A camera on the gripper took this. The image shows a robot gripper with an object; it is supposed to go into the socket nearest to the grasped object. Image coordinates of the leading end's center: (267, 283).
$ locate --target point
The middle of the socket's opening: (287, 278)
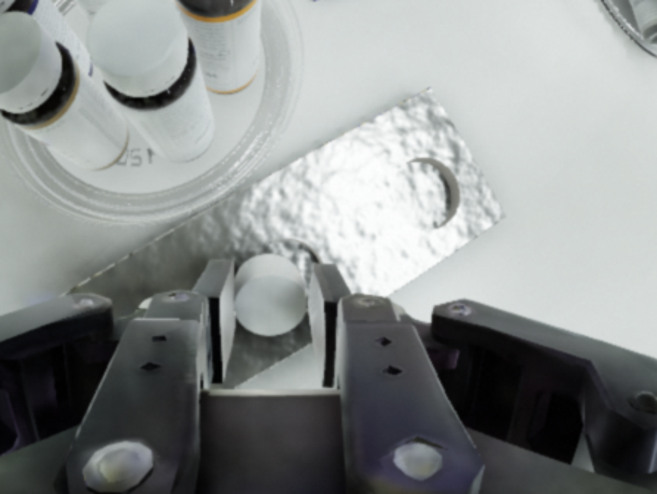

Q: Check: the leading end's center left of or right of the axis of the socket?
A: left
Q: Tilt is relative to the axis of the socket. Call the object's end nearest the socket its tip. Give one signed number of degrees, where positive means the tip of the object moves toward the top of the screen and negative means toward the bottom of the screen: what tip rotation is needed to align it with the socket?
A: -28
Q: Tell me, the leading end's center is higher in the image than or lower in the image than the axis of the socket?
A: lower
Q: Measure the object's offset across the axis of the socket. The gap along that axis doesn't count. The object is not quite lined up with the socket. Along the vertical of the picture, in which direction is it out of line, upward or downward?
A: Downward
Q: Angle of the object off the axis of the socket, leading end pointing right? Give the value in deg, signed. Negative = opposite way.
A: -3
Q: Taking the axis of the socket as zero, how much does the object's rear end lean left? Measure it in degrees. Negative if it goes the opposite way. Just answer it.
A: -3
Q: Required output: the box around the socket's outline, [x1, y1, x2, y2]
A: [247, 238, 326, 317]
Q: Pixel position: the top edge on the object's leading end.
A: (269, 253)
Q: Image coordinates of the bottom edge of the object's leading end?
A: (266, 311)
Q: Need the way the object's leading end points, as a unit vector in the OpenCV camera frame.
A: [-0.14, -0.36, 0.92]
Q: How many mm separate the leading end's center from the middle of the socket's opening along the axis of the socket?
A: Hard to tell when looking along the axis: probably 0 to 15 mm. A look from the side would help.
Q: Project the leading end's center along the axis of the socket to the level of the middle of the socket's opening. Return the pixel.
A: (267, 282)
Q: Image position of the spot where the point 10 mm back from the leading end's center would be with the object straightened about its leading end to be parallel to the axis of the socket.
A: (268, 284)
